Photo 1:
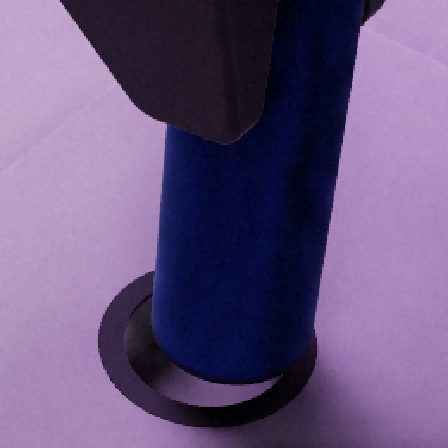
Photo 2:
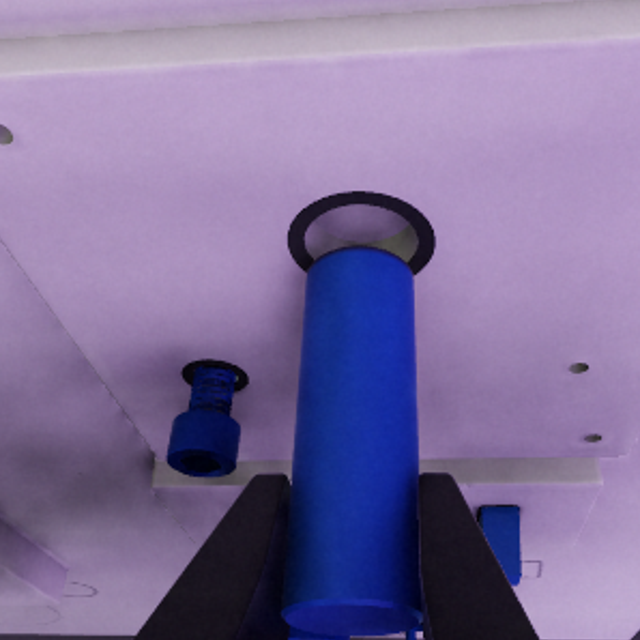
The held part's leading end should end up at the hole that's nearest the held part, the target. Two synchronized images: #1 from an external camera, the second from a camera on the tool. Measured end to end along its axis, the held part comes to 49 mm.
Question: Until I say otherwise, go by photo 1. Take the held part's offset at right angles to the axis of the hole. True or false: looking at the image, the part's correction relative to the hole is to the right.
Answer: False
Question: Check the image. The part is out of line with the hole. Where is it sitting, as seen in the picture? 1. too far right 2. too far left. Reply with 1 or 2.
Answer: 1
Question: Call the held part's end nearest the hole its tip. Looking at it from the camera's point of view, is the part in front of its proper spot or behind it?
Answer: front
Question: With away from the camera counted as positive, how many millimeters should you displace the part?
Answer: 1.7 mm
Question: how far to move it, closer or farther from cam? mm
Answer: farther, 1.7 mm
